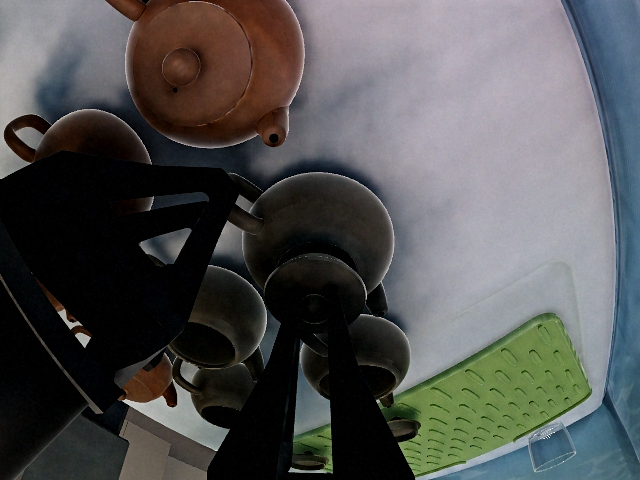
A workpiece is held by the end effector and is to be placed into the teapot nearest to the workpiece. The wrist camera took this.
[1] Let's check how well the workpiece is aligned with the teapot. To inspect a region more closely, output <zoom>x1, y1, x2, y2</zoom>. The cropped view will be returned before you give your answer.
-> <zoom>240, 210, 390, 360</zoom>
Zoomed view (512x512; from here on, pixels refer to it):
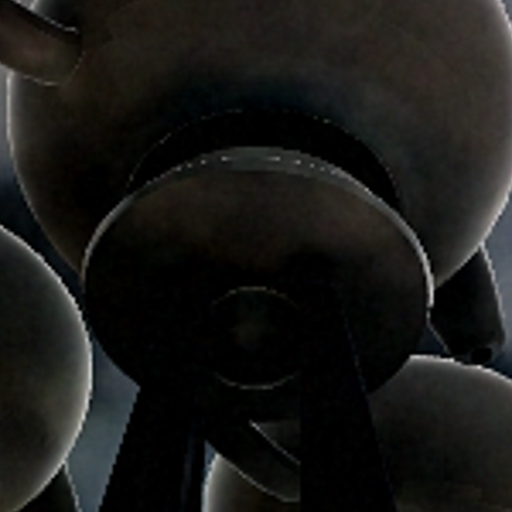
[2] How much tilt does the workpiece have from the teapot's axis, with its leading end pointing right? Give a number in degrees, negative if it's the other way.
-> 1
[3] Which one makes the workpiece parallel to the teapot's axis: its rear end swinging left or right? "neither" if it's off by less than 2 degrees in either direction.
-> neither
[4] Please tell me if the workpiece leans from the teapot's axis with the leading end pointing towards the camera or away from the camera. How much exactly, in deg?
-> away, 1 degree
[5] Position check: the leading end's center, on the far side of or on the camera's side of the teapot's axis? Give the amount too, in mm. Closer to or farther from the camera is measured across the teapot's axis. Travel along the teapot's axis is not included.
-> camera's side, 3 mm
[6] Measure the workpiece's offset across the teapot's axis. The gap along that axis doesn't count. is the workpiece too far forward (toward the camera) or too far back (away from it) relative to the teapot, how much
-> too far forward, 3 mm
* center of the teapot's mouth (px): (260, 224)
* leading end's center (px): (258, 254)
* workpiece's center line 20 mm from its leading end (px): (252, 362)
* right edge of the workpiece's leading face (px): (394, 260)
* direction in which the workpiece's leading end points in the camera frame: [0.03, -0.55, 0.84]
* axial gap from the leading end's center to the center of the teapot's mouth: 9 mm
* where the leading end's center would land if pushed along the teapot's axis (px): (260, 209)
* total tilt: 1 degree
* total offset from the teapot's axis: 3 mm
